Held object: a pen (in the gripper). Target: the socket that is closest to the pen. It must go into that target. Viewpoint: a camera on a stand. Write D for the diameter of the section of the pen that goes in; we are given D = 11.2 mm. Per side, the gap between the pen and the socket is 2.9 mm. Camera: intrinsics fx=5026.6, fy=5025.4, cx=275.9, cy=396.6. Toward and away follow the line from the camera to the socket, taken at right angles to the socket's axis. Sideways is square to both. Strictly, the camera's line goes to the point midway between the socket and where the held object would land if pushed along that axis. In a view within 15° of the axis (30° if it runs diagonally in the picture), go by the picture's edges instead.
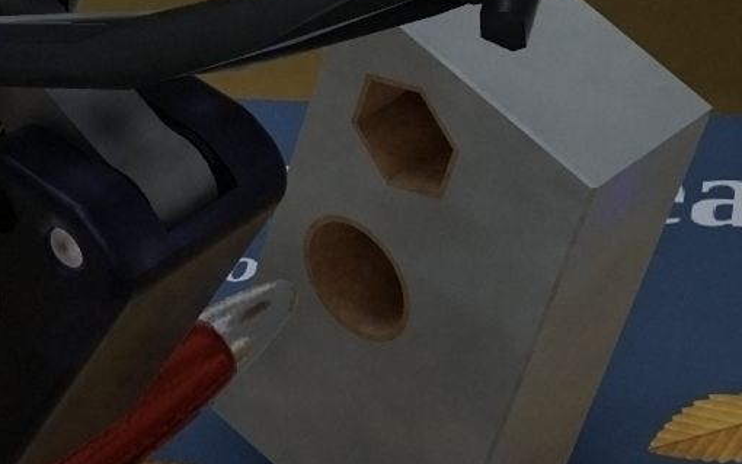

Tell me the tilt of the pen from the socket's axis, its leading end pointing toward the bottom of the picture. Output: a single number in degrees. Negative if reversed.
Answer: -2
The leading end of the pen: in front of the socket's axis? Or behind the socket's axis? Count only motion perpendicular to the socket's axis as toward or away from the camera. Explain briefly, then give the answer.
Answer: Leading end at [289, 291], socket at [356, 278]
Gap along the axis ≈ 12.3 mm
Pushed straight in, it lands at [352, 248]
Its miss has a component of 13.4 px toward the viewer
Scale that way ≈ 4.49 px/mm
Offset = 13.4 / 4.49 = 3.0 mm
=> in front
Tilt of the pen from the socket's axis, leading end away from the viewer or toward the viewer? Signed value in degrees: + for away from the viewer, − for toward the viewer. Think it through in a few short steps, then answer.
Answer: Leading end at [289, 291]
30 mm back along its center line: [127, 411]
If it were straight, that would be at [130, 398]
The difference has a component of 10.1 px away from the viewer
At about 4.32 px/mm, that's 10.1 / 4.32 = 2.3 mm
Its tail end leans asin(2.3 / 30) = 4° that way, so its leading end points toward the viewer
=> -4
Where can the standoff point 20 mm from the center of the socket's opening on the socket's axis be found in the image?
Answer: [253, 348]
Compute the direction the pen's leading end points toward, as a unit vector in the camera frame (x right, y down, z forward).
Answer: [0.69, -0.52, 0.50]
